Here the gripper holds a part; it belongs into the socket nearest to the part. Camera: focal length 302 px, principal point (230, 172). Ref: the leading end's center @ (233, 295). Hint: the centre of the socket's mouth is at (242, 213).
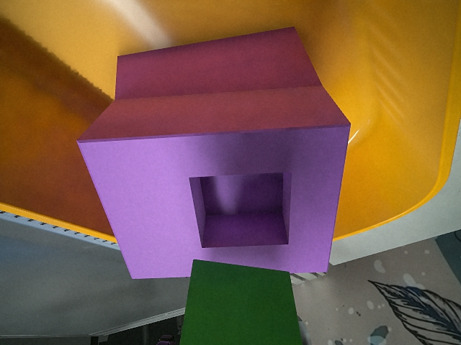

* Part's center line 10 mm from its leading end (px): (233, 322)
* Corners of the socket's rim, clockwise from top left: (188, 177), (291, 171), (288, 244), (201, 248)
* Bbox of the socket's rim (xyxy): [188, 171, 291, 248]
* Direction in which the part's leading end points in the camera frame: [0.02, -0.54, 0.84]
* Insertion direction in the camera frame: [0.02, -0.56, 0.83]
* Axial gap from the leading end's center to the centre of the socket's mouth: 18 mm
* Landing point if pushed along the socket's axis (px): (233, 254)
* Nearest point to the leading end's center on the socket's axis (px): (243, 252)
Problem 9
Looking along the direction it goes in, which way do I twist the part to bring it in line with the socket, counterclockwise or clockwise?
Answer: Twist it 14° counterclockwise.
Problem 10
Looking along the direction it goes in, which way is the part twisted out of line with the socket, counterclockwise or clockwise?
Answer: It's twisted 14° clockwise out of line.
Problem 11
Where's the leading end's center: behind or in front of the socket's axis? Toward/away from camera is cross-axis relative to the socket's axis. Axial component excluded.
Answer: Behind
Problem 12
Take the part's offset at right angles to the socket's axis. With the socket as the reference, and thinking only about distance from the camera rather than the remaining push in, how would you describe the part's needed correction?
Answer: Closer to the camera
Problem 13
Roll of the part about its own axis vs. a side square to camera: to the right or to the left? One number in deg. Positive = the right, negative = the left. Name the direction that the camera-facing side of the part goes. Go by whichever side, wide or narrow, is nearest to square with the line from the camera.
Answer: 10
